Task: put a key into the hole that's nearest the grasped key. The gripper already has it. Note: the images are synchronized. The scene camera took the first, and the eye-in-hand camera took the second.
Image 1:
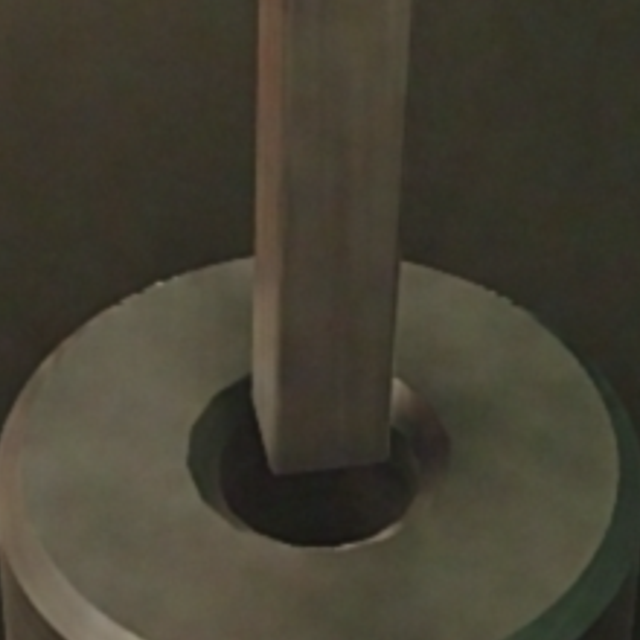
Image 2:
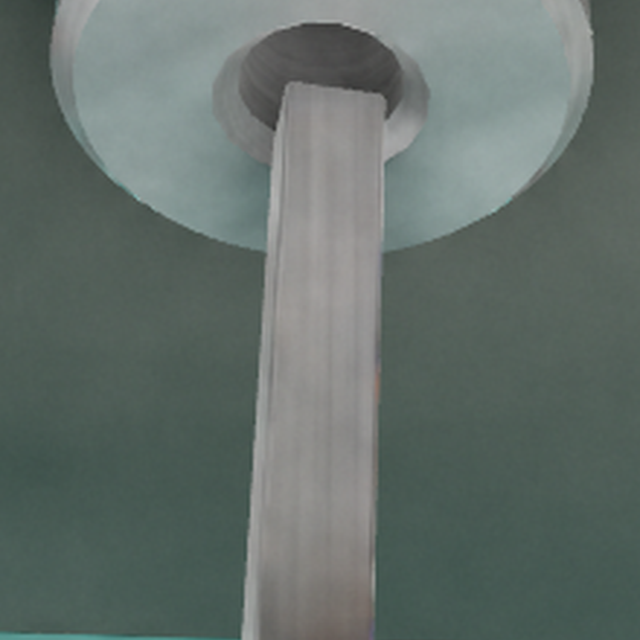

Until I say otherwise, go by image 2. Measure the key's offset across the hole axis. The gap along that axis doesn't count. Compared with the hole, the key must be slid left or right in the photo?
Left
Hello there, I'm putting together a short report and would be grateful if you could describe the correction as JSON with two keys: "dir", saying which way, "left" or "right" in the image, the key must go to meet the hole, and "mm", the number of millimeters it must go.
{"dir": "left", "mm": 0.7}
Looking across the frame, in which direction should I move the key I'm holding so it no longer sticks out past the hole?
To the left.
